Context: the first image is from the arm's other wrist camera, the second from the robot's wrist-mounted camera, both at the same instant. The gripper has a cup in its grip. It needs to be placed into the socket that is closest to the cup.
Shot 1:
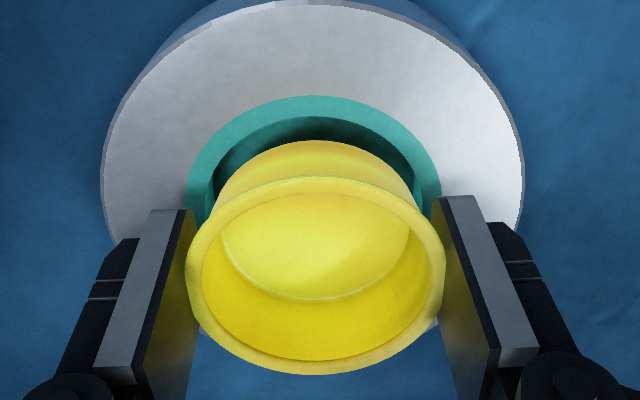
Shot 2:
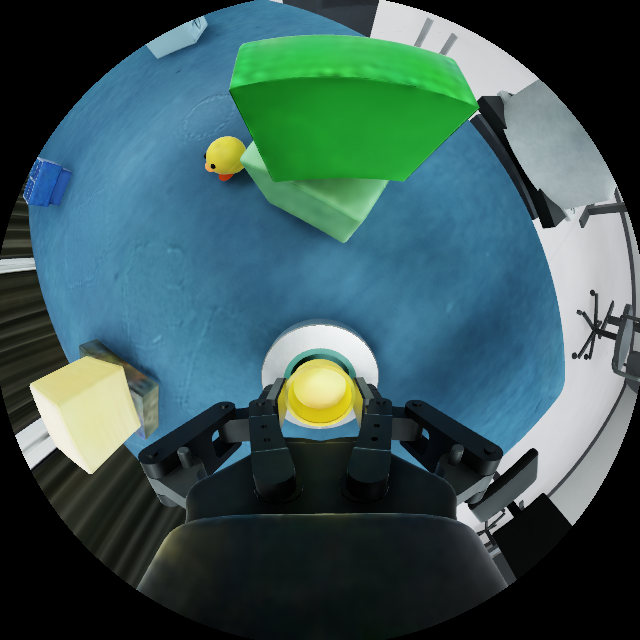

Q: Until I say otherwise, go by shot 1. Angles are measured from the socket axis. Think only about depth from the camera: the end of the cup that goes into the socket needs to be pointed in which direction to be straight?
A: Away from the camera
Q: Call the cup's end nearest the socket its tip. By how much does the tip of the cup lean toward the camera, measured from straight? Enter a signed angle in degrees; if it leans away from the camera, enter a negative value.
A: 2.3°
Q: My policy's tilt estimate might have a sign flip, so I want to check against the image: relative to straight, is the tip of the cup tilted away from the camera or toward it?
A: The tip is tilted toward the camera.
